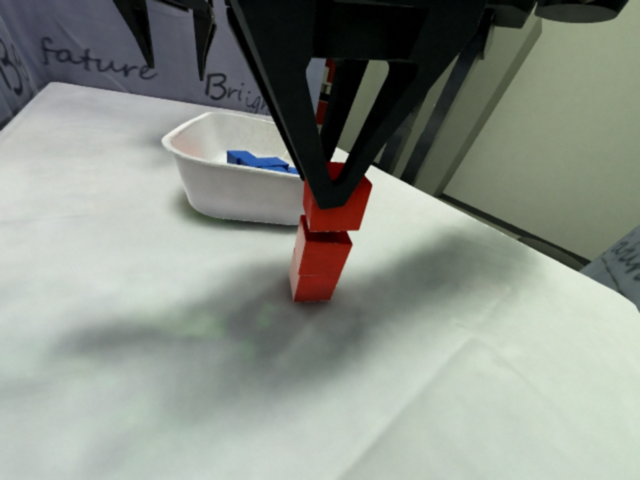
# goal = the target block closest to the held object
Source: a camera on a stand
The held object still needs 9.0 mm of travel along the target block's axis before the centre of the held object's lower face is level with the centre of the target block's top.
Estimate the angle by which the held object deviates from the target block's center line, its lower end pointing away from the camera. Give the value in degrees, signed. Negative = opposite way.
4
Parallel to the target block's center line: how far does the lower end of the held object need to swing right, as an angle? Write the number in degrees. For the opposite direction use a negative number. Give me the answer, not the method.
-6
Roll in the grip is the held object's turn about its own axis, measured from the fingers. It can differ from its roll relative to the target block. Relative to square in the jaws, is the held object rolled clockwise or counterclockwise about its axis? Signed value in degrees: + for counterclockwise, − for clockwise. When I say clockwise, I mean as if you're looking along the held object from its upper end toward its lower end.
-8
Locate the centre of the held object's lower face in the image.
(329, 217)
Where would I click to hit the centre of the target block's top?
(325, 228)
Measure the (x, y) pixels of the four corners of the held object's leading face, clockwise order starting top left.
(302, 204), (345, 205), (359, 231), (309, 232)
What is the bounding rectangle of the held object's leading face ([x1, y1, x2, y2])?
[302, 204, 359, 232]
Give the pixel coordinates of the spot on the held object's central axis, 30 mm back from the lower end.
(337, 172)
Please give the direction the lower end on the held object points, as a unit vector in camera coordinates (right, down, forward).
[-0.12, 0.77, 0.63]
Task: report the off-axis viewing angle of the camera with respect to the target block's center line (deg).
58°
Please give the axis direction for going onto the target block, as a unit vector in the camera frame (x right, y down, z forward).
[-0.22, 0.78, 0.58]
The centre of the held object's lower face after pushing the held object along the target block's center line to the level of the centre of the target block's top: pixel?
(326, 228)
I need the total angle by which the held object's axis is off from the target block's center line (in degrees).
7°
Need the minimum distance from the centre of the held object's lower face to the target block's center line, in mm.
0.3 mm
